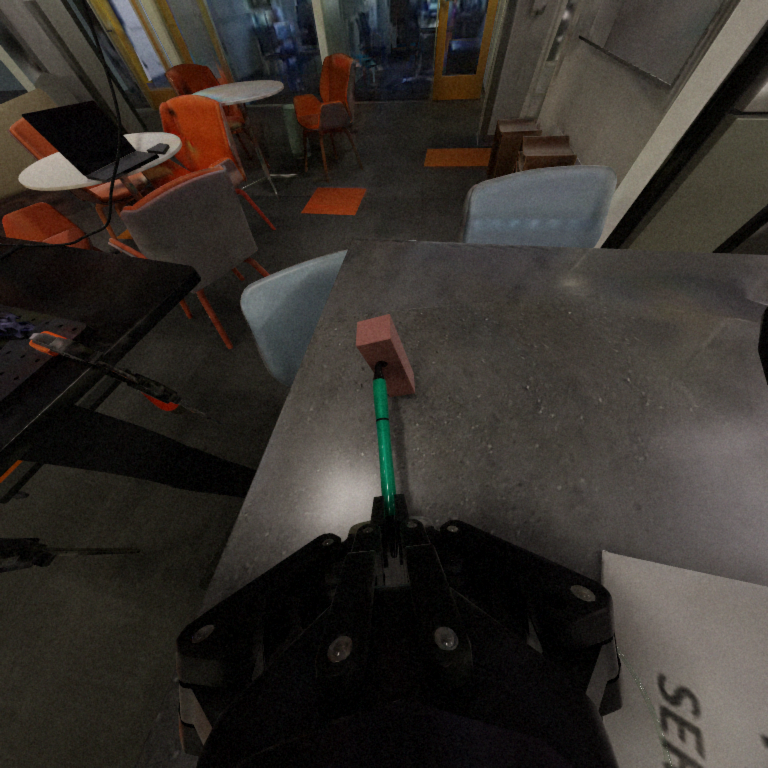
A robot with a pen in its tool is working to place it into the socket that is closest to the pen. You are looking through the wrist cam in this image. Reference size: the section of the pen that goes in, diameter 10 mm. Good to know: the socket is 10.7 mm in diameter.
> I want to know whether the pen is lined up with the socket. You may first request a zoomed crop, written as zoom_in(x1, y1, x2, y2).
zoom_in(320, 320, 420, 420)
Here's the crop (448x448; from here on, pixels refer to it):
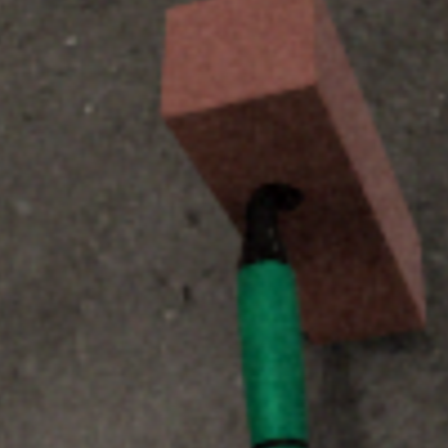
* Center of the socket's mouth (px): [277, 198]
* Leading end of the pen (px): [259, 203]
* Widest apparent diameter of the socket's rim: 53 px
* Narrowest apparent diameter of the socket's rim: 30 px
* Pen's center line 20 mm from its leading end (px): [266, 288]
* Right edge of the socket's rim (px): [303, 198]
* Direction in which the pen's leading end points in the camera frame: [-0.08, -0.86, 0.50]
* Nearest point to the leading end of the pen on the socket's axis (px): [277, 201]
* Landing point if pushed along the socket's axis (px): [259, 200]
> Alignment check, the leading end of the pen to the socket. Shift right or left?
Right
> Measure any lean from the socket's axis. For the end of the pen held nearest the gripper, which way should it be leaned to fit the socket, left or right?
left
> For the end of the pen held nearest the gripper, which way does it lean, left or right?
right
